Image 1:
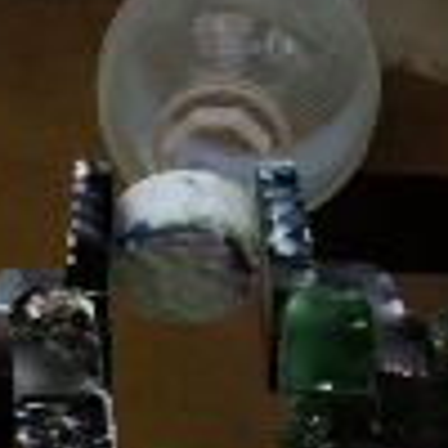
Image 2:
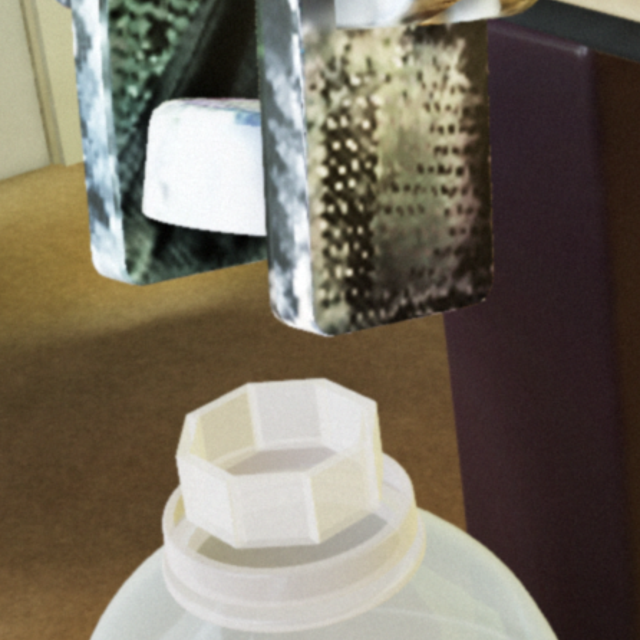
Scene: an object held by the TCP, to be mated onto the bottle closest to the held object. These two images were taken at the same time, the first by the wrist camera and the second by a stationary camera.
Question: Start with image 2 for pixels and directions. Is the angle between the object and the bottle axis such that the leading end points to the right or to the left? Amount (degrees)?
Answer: 12 degrees left
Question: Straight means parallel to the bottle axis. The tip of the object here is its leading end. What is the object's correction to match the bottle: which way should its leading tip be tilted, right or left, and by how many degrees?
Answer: Right, 12 degrees
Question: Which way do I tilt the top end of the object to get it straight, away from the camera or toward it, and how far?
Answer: Toward the camera, 17 degrees
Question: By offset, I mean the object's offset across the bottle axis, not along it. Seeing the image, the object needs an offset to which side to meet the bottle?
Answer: The left
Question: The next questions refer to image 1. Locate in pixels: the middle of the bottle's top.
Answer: [215, 170]
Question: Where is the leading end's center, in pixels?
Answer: [186, 229]
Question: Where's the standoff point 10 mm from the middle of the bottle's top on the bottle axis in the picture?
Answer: [210, 190]
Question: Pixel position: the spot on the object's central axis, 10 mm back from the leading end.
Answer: [187, 270]
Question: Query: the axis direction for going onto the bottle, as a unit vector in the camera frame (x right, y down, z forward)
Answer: [0.09, -0.15, 0.99]
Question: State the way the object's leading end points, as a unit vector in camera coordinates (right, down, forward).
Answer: [-0.04, -0.47, 0.88]
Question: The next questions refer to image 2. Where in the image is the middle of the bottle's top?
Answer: [277, 428]
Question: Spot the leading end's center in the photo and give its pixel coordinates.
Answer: [280, 221]
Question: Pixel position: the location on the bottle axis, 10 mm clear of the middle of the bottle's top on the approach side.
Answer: [264, 343]
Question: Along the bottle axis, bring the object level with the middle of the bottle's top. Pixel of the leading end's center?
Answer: [308, 429]
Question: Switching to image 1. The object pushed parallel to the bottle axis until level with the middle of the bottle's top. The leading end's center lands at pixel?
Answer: [201, 180]
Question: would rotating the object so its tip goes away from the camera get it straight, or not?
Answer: yes
